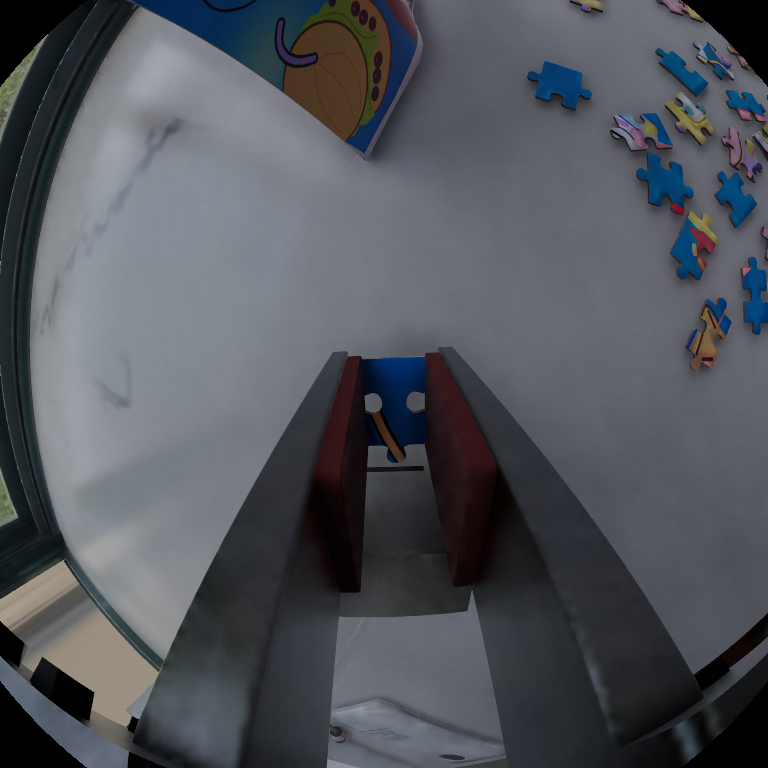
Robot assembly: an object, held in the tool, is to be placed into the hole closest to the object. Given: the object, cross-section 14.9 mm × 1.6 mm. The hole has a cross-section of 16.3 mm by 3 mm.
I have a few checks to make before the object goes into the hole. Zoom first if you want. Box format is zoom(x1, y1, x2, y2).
zoom(300, 320, 560, 580)
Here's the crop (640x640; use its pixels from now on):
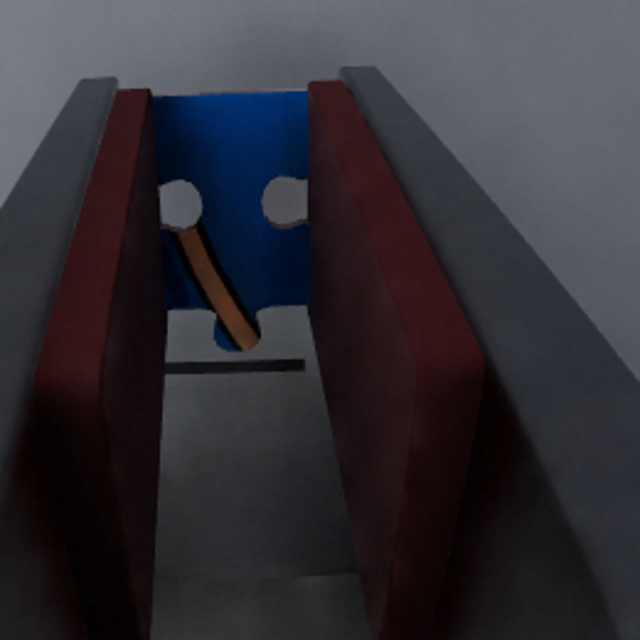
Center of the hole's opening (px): [234, 366]
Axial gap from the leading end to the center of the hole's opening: 7.5 mm
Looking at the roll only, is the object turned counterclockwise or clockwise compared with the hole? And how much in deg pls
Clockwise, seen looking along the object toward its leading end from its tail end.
3° clockwise
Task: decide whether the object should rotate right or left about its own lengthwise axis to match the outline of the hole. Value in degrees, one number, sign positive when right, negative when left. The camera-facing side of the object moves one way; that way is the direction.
3
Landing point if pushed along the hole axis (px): [238, 415]
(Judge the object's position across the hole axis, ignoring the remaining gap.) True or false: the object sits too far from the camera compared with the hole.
False
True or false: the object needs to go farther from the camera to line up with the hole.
True
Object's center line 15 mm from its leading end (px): [231, 199]
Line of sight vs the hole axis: 63°
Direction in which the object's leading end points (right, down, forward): [0.05, 0.97, 0.22]
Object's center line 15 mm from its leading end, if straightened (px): [236, 199]
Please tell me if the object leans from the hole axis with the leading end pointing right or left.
Right
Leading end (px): [237, 348]
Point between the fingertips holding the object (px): [233, 202]
